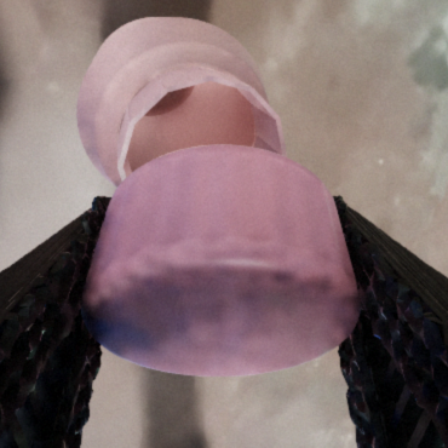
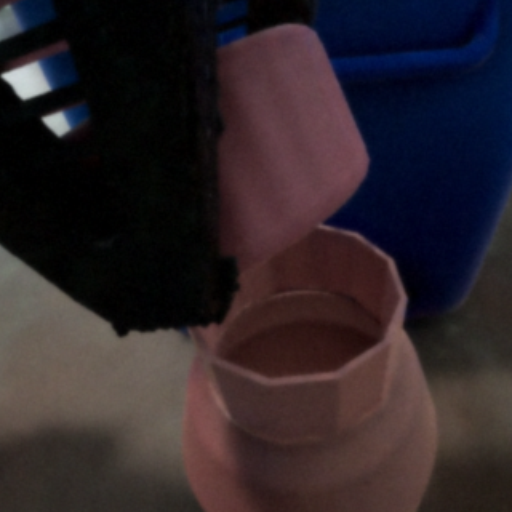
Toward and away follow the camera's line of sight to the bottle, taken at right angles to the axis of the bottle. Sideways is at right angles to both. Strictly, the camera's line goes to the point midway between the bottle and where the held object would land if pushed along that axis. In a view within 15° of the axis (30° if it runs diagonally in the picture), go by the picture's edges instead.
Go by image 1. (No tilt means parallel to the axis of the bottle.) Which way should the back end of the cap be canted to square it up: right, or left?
It should be canted right.
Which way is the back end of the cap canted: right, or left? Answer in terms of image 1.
It's canted left.
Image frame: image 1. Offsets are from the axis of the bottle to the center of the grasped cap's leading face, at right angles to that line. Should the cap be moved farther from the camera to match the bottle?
No
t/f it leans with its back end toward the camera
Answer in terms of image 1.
false
